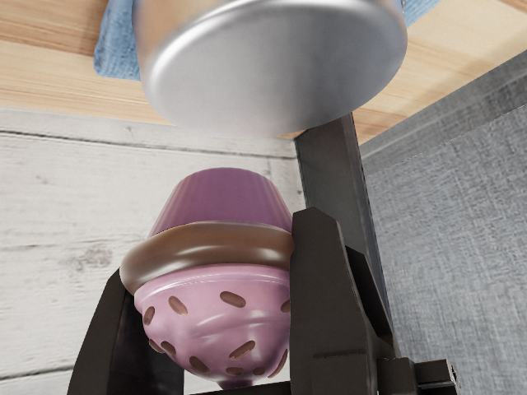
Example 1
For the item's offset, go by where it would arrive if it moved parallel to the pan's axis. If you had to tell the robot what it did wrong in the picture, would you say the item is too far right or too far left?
I'd say it's too far left.
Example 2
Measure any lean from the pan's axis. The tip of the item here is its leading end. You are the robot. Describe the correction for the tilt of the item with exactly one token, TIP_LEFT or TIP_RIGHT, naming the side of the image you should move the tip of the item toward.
TIP_LEFT
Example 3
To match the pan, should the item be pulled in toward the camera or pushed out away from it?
Pushed out
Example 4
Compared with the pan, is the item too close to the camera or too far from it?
Too close
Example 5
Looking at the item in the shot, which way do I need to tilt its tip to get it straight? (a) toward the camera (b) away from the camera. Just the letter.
a
